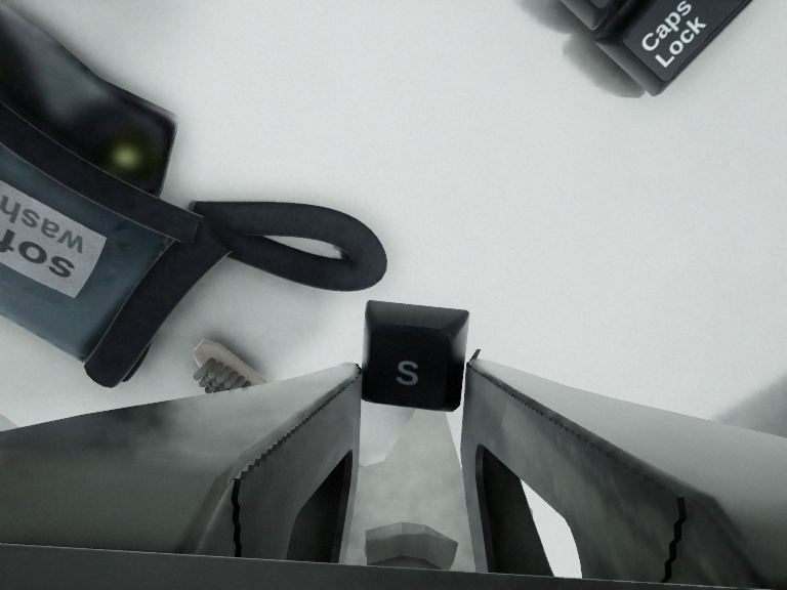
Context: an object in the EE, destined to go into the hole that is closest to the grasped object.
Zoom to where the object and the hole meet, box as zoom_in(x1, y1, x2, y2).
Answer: zoom_in(130, 110, 610, 590)
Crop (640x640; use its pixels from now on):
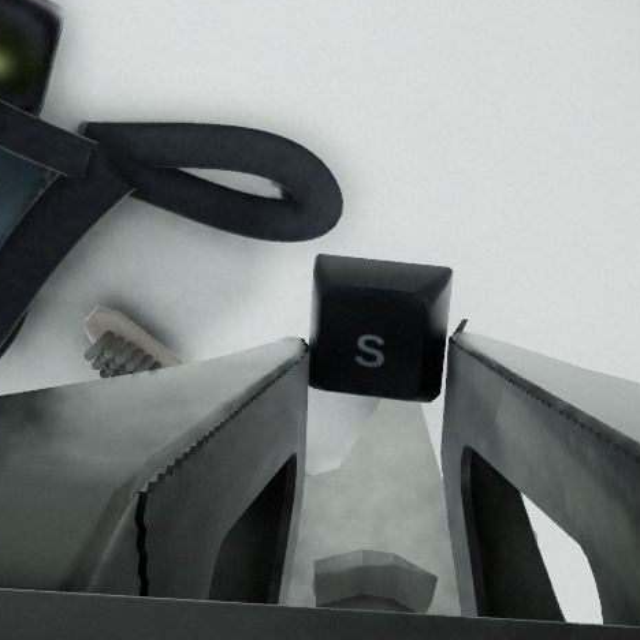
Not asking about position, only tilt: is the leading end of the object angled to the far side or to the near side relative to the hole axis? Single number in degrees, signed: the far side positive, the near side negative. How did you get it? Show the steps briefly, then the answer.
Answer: If it were straight, the object would be seen about 50° from end-on
It's seen about 65° from end-on
Its tail end leans 65 - 50 = 15° to the far side, so its leading end points to the near side
=> -15
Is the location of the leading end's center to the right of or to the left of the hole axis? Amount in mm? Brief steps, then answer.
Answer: Leading end at [370, 397], hole at [372, 586]
Gap along the axis ≈ 34.5 mm
Pushed straight in, it lands at [368, 574]
Its miss has a component of 3.7 px left
Scale that way ≈ 6.59 px/mm
Offset = 3.7 / 6.59 = 0.6 mm
=> 0.6 mm left
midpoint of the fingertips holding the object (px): [376, 376]
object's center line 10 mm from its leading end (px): [376, 325]
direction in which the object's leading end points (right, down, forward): [-0.07, 0.97, 0.23]
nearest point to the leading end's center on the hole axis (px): [374, 408]
